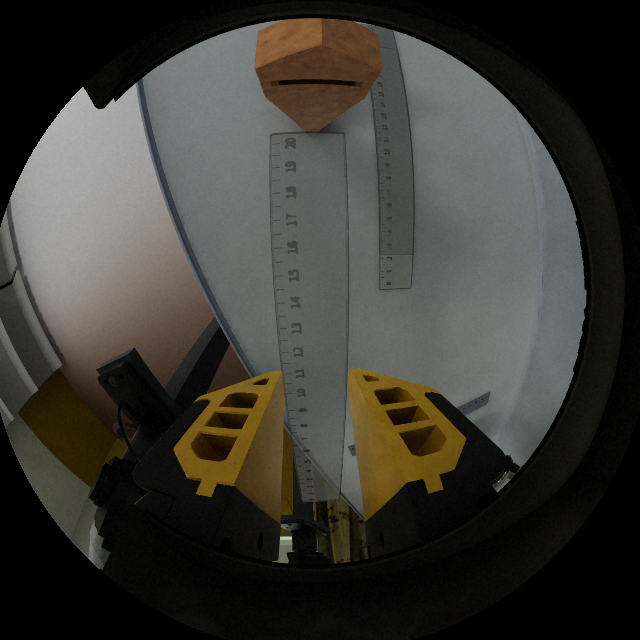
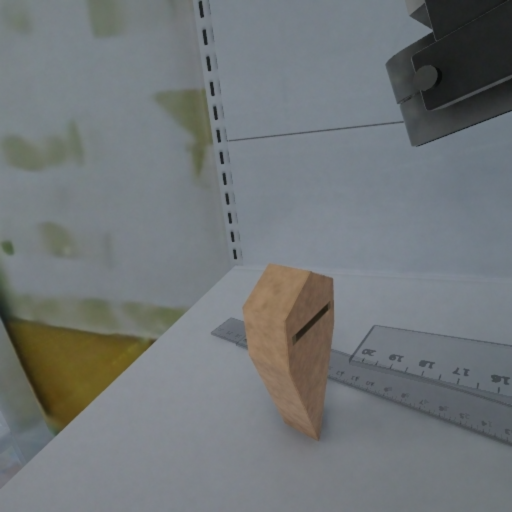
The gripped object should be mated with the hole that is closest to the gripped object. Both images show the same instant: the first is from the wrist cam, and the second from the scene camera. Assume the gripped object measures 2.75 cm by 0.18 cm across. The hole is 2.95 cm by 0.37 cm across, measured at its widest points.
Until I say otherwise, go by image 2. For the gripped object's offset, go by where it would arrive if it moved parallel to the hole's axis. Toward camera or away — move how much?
2.8 mm away from the camera.
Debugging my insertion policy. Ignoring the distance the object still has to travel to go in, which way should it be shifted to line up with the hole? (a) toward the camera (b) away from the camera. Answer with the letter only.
b
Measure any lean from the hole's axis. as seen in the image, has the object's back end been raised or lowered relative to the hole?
it's been raised.
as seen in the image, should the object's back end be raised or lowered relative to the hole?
it should be lowered.
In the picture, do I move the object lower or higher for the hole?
Move it higher in the picture.
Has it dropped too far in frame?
Yes
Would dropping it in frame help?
No
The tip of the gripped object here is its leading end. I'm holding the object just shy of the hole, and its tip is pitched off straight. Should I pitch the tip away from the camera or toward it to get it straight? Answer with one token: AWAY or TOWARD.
TOWARD
